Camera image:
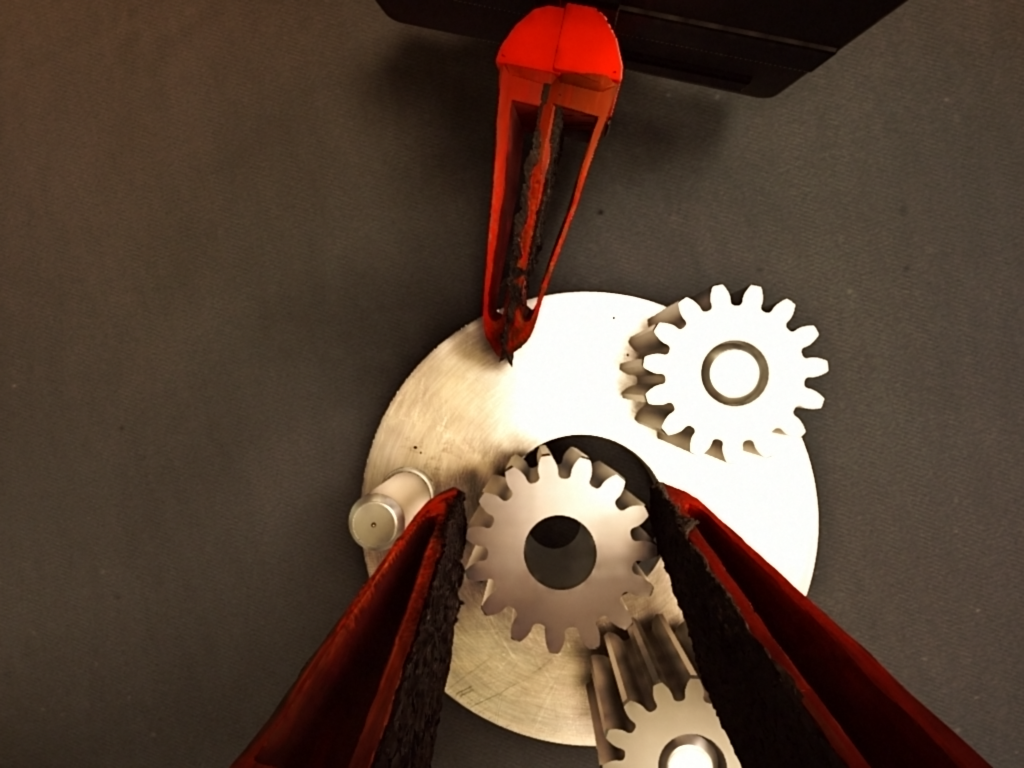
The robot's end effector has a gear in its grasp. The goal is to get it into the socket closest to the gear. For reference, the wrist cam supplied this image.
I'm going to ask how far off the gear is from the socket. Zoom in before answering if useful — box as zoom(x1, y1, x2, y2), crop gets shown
zoom(330, 290, 790, 750)
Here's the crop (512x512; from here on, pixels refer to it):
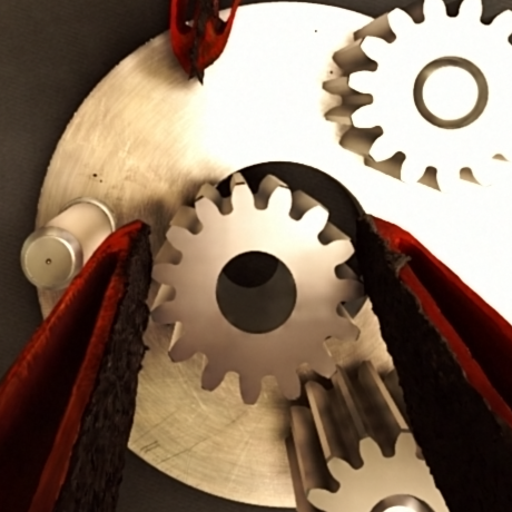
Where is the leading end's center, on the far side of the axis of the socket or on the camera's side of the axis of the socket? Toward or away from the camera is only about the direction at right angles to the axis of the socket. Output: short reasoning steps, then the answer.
Leading end at (248, 256), socket at (280, 254)
Gap along the axis ≈ 8.3 mm
Pushed straight in, it lands at (247, 245)
Its miss has a component of 16.5 px towards the camera
Scale that way ≈ 3.7 px/mm
Offset = 16.5 / 3.7 = 4.5 mm
So: Camera's side
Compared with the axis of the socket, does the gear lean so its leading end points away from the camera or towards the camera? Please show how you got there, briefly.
If it were straight, the gear would be seen about 20° from end-on
It's seen about 15° from end-on
Its tail end leans 20 - 15 = 5° towards the camera, so its leading end points away from the camera
So: Away
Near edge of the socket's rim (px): (256, 164)
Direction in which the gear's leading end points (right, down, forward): [0.05, 0.08, 1.00]
